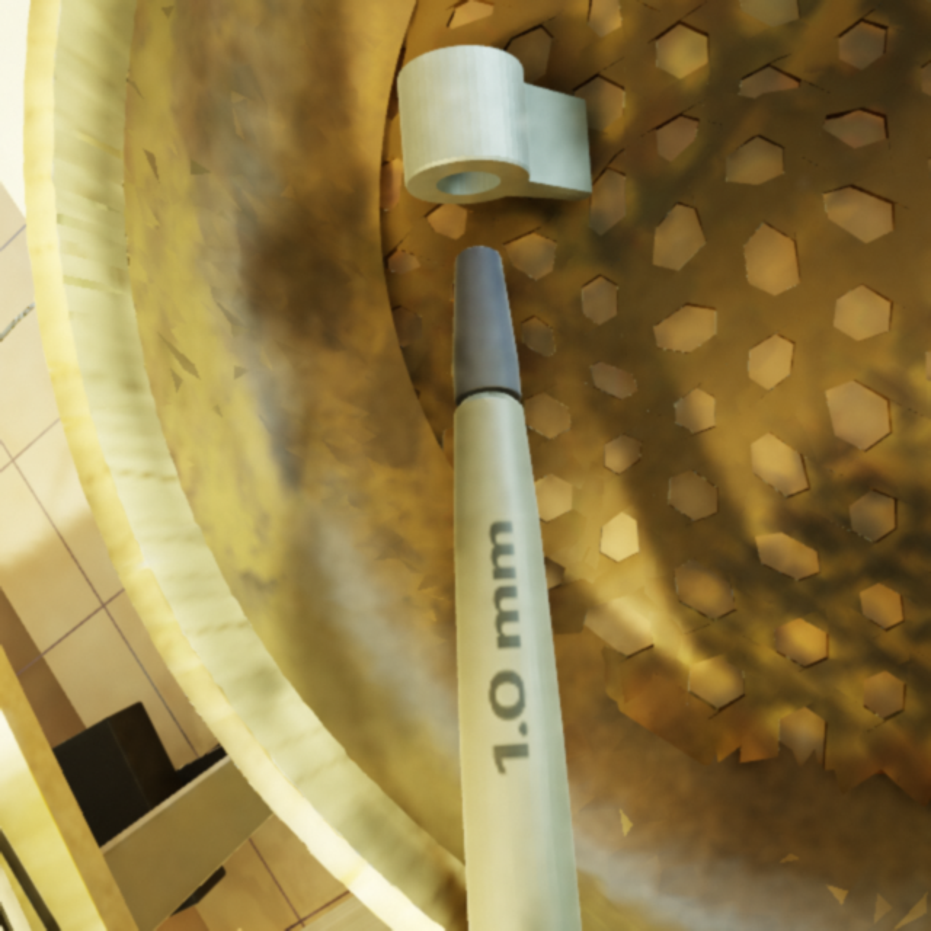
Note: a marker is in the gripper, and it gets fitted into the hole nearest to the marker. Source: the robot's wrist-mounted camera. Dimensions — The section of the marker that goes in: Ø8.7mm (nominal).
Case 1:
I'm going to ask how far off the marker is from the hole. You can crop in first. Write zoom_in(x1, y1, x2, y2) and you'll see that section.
zoom_in(210, 20, 610, 420)
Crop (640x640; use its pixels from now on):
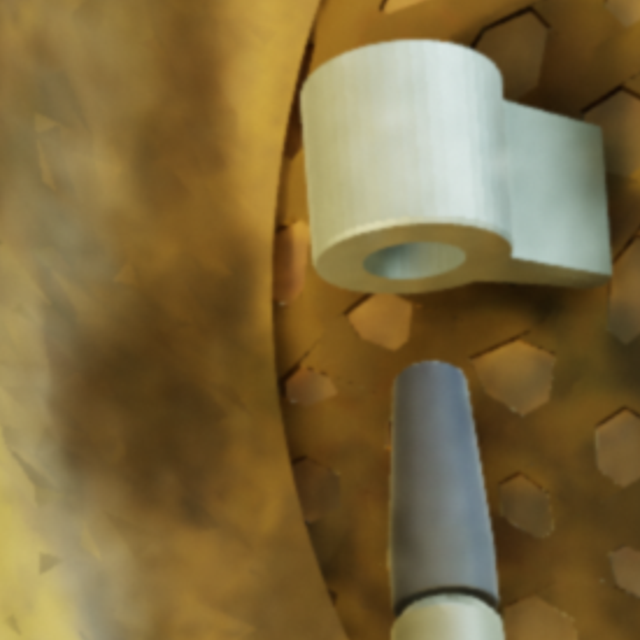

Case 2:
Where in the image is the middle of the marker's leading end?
(429, 381)

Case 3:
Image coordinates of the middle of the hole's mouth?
(413, 261)

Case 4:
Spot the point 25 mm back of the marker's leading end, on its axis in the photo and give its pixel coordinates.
(446, 619)

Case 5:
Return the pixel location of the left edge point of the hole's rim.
(362, 265)

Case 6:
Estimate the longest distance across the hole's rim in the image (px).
103 px

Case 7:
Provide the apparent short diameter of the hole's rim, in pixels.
36 px

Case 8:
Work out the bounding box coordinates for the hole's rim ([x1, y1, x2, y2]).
[362, 242, 465, 278]

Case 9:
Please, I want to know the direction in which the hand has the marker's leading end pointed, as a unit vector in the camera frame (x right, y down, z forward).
[-0.06, -0.94, 0.34]

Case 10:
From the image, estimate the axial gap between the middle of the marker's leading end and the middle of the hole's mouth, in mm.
12.4 mm

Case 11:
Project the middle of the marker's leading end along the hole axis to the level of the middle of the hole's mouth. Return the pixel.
(419, 251)

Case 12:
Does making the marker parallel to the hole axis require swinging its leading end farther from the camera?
No

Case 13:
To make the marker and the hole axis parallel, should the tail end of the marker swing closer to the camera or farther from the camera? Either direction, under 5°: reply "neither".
Farther

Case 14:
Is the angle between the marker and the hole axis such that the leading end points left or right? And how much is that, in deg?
0°

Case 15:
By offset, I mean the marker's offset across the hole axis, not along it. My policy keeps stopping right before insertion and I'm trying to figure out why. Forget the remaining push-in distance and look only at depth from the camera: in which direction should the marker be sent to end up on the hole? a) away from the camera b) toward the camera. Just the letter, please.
a

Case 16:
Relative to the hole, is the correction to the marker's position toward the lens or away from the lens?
Away from the lens
